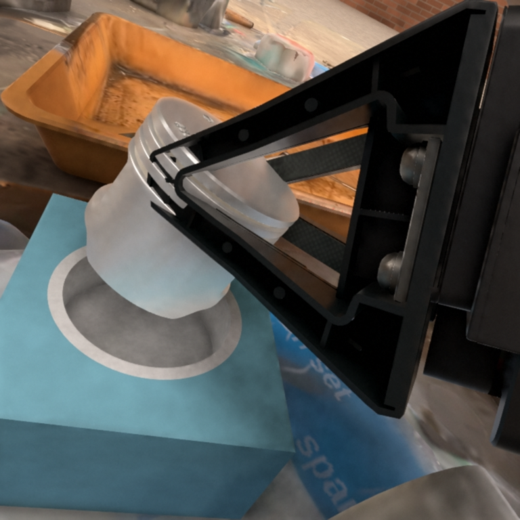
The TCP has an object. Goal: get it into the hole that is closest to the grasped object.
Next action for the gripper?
Swing the object's rear end 17° left and 4° closer to the camera, pivoting on its lower end. Move the object 4.8 mm right and 9.2 mm closer to the camera. Then push it straight in.
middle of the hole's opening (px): (152, 299)
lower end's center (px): (152, 257)
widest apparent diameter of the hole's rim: 172 px
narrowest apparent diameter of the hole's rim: 115 px
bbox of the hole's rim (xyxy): [62, 246, 230, 367]
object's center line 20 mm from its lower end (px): (185, 216)
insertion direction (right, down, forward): [-0.39, 0.75, 0.53]
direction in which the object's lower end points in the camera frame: [-0.64, 0.66, 0.39]
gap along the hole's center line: 10.3 mm
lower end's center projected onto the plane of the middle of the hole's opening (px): (145, 278)
